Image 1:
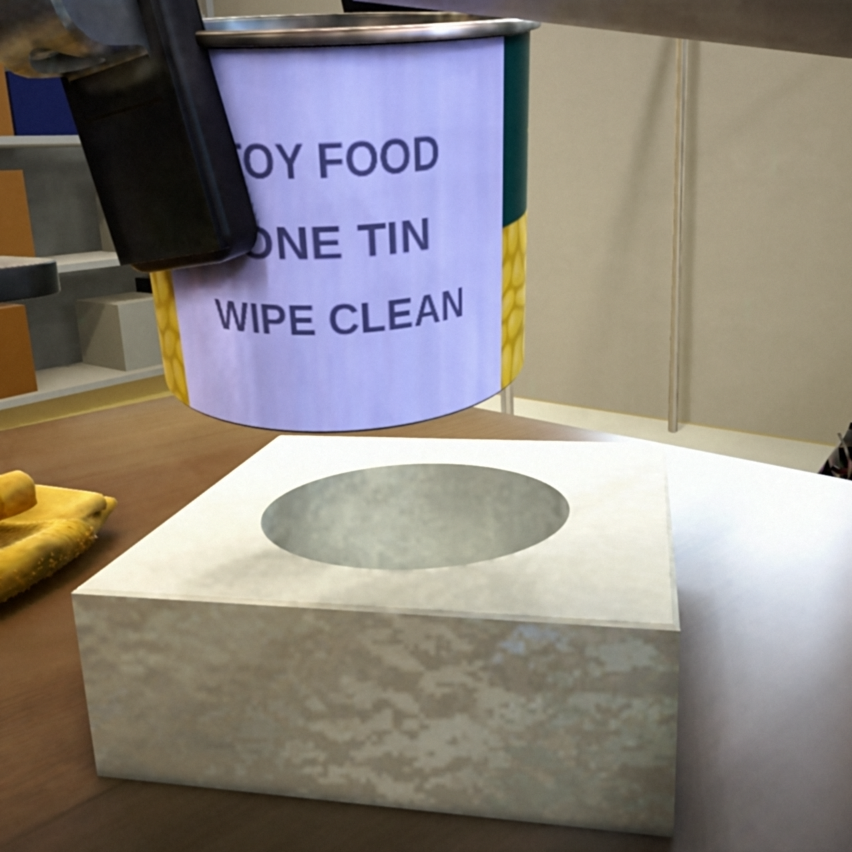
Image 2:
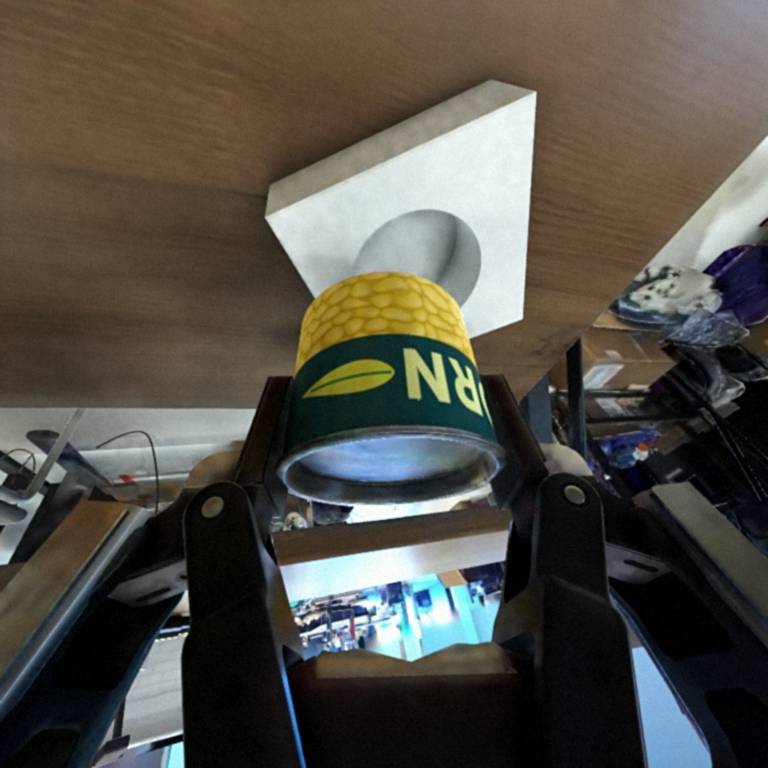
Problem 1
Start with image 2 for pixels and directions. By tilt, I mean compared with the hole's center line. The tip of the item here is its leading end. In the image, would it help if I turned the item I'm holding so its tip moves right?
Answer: No
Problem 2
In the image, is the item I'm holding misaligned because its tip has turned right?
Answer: Yes
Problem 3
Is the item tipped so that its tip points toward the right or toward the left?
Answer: Its tip points toward the right.
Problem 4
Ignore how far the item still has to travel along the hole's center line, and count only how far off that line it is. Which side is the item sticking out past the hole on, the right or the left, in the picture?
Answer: left
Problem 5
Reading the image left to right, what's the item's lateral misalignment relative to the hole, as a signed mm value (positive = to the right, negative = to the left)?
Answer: -22.3 mm
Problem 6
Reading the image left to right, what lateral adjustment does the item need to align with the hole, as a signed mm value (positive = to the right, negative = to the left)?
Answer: +22.3 mm
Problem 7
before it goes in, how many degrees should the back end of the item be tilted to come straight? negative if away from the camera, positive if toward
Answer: +3°
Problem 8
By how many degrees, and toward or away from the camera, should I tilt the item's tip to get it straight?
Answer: 3 degrees, away from the camera.
